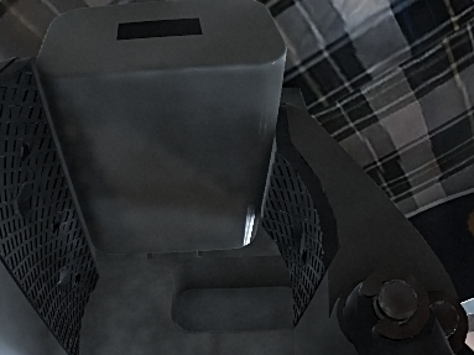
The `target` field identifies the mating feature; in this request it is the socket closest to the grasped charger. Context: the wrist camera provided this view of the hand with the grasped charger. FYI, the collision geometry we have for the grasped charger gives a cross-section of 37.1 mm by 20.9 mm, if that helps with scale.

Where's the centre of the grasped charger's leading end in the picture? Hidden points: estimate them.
(175, 250)

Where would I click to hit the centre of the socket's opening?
(245, 292)

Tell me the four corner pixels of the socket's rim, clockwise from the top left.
(173, 257), (310, 253), (321, 326), (170, 331)

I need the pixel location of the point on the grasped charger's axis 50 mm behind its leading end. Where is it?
(164, 97)

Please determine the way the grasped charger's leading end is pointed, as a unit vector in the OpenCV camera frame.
[0.10, 0.71, 0.69]

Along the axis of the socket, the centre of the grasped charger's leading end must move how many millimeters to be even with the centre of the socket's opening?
8.2 mm

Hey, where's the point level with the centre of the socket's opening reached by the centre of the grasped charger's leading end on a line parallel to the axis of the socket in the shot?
(176, 266)

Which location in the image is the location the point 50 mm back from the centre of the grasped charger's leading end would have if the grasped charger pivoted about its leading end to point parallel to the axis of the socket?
(159, 91)

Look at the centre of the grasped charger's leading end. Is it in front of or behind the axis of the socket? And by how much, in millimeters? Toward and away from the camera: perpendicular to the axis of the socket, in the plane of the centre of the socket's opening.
Behind, 7.5 mm

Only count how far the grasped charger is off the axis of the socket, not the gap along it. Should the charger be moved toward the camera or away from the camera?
toward the camera

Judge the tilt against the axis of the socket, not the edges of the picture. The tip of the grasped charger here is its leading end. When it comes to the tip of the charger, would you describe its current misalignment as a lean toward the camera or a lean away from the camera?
Away

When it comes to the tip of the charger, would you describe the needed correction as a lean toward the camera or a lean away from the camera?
Toward

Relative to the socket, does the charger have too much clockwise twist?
No.

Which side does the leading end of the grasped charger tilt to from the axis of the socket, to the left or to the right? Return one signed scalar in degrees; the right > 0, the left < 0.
-1

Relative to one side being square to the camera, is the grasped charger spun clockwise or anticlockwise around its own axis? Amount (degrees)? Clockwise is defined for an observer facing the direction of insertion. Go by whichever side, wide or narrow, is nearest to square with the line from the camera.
Clockwise, 1 degree

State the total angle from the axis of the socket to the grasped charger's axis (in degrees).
2 degrees
